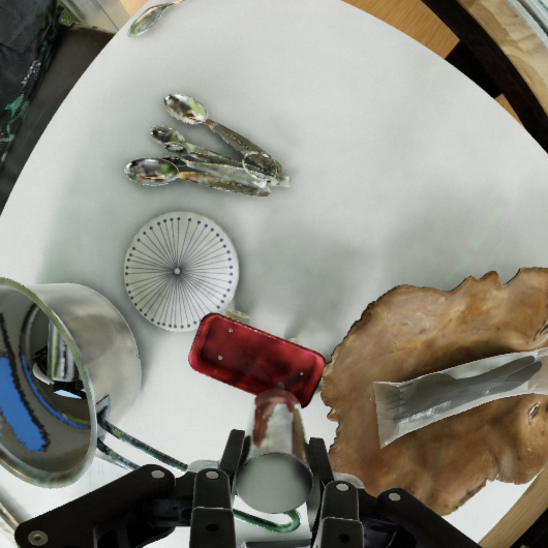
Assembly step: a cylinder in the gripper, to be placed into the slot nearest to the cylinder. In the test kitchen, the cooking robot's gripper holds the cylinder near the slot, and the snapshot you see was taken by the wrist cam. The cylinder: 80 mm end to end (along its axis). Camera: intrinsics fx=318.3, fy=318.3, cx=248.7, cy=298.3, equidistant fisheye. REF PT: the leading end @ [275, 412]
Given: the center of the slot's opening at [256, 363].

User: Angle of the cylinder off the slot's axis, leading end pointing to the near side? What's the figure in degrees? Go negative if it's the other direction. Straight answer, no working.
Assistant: -3
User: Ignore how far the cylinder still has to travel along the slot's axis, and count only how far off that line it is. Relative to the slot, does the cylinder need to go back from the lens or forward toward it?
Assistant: Forward toward the lens, 19 mm.
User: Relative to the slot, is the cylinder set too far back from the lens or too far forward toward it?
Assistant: Too far back from the lens, 19 mm.
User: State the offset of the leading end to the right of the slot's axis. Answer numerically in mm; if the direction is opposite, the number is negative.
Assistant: +17
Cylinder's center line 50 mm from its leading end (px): [275, 450]
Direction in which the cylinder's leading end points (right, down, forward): [0.08, -0.04, 1.00]
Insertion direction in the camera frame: [0.09, -0.09, 0.99]
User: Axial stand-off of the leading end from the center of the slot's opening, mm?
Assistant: Hard to tell from this far: roughly 24 to 48 mm. A closer look would help.
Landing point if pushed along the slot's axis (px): [276, 390]
